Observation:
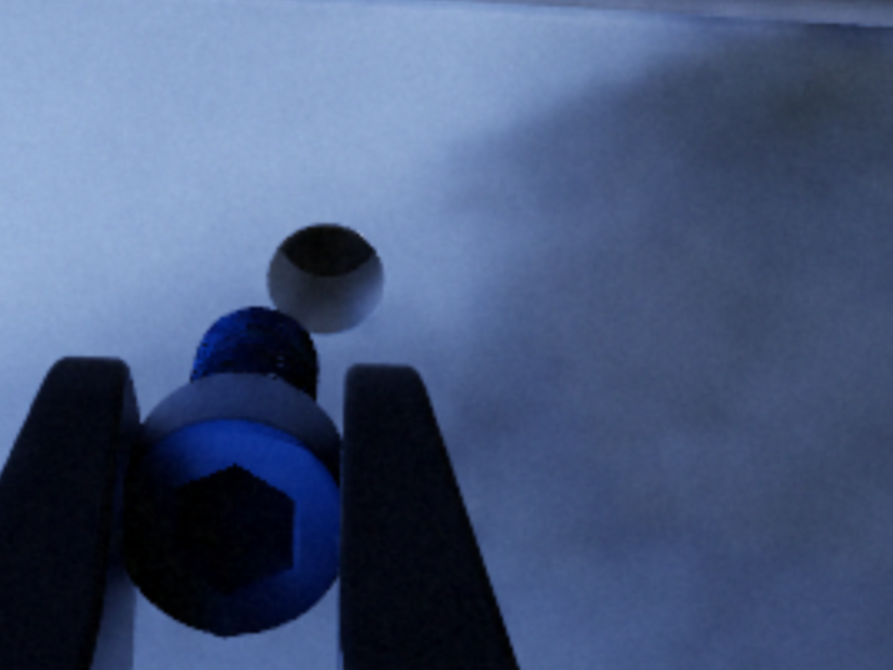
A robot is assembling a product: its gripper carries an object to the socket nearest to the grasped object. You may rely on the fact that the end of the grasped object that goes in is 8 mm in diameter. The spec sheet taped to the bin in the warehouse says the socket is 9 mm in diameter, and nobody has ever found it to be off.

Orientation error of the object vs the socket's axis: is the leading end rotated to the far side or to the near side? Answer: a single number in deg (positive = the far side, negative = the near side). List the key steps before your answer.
If it were straight, the object would be seen about 21° from end-on
It's seen about 18° from end-on
Its rear end leans 21 - 18 = 3° to the near side, so its leading end points to the far side
Answer: 3
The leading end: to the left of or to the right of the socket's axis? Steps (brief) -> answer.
Leading end at (257, 363), socket at (326, 280)
Gap along the axis ≈ 28.3 mm
Pushed straight in, it lands at (271, 232)
Its miss has a component of 57.9 px left
Scale that way ≈ 12.78 px/mm
Offset = 57.9 / 12.78 = 4.5 mm
Answer: left
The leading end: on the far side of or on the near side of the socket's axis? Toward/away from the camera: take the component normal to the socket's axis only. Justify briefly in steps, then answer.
Leading end at (257, 363), socket at (326, 280)
Gap along the axis ≈ 28.3 mm
Pushed straight in, it lands at (271, 232)
Its miss has a component of 43.5 px to the near side
Scale that way ≈ 12.14 px/mm
Offset = 43.5 / 12.14 = 3.6 mm
Answer: near side
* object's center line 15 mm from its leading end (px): (244, 442)
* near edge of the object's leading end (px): (260, 303)
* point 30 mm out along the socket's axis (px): (322, 428)
